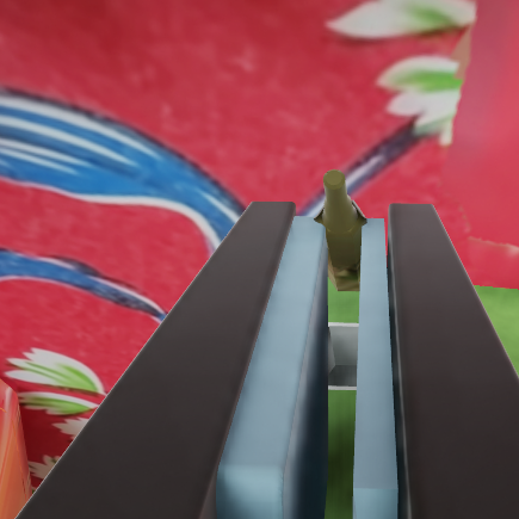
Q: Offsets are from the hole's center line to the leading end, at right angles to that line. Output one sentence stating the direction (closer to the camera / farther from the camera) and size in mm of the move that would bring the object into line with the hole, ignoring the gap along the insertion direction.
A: Move it 3.7 mm closer to the camera.

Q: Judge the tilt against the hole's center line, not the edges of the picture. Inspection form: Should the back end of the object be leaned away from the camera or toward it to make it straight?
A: The back end should be leaned 8° away from the camera.

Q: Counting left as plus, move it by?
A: 0.8 mm
